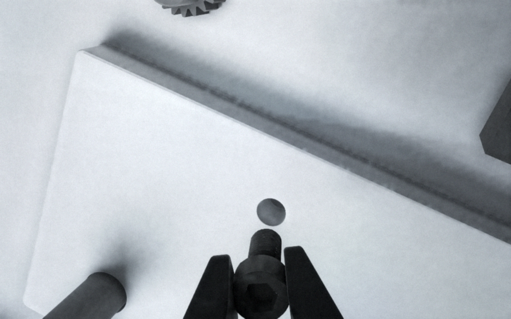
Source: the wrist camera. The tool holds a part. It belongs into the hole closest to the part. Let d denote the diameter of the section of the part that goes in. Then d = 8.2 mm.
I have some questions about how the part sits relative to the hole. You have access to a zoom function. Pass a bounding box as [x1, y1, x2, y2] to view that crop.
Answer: [170, 159, 330, 319]
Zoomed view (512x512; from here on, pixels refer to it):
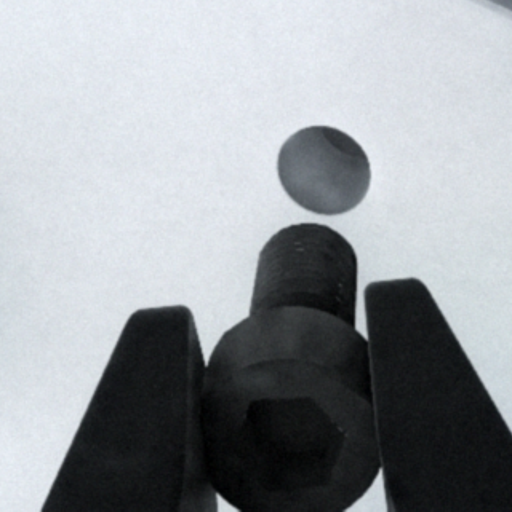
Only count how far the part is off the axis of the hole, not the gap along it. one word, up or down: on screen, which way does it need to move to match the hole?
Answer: down
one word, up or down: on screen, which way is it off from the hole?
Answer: up
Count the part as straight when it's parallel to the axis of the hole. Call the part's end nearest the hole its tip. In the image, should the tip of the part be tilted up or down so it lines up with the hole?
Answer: up
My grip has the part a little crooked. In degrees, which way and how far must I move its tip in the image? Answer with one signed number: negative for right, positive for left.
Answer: -13°
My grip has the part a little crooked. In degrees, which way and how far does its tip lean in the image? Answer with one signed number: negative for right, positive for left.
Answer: 13°
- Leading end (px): (307, 265)
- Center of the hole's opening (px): (323, 171)
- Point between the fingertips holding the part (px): (268, 336)
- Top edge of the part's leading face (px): (308, 219)
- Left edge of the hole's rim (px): (277, 165)
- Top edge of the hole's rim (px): (324, 127)
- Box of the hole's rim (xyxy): [278, 126, 370, 214]
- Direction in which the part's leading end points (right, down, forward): [0.06, -0.27, 0.96]
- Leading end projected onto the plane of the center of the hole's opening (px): (372, 159)
